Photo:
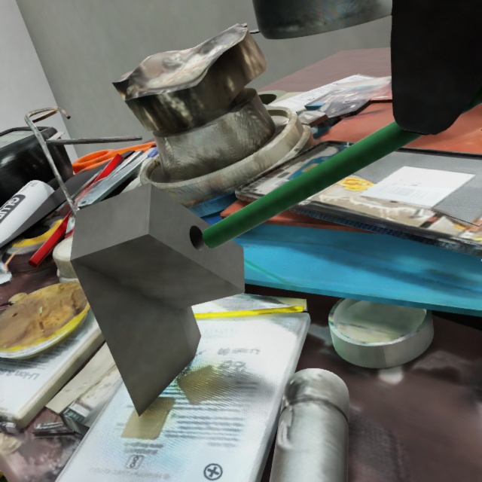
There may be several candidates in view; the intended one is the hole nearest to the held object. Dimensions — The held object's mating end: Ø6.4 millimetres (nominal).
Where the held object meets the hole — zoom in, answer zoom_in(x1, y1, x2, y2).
zoom_in(150, 180, 310, 340)
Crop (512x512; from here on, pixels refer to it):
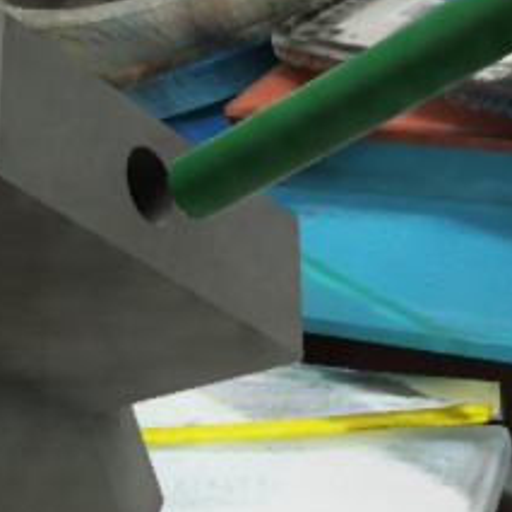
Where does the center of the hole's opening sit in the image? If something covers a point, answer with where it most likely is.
(150, 185)
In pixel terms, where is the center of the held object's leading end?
(187, 192)
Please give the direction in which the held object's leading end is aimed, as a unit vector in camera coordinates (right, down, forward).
[-0.76, 0.41, 0.50]
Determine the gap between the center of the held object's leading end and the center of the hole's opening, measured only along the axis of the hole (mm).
8 mm
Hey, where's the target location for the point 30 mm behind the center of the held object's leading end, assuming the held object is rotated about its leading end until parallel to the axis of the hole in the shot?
(477, 101)
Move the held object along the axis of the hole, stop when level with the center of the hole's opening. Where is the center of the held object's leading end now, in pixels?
(119, 213)
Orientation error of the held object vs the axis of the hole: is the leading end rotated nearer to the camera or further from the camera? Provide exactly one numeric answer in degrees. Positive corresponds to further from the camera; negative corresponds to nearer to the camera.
3
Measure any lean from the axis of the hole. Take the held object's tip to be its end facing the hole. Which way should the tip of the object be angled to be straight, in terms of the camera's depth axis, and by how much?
Toward the camera, 3°
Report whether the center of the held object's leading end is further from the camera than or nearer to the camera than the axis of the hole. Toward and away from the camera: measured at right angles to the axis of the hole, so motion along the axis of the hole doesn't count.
nearer
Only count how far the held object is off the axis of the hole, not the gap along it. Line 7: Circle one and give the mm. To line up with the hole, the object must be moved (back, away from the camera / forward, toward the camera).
Back, away from the camera, 7 mm
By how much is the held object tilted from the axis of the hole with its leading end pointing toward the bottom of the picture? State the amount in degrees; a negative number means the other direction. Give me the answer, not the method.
10
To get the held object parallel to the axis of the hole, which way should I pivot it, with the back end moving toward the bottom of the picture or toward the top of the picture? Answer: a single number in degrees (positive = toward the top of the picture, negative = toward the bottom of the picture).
-10
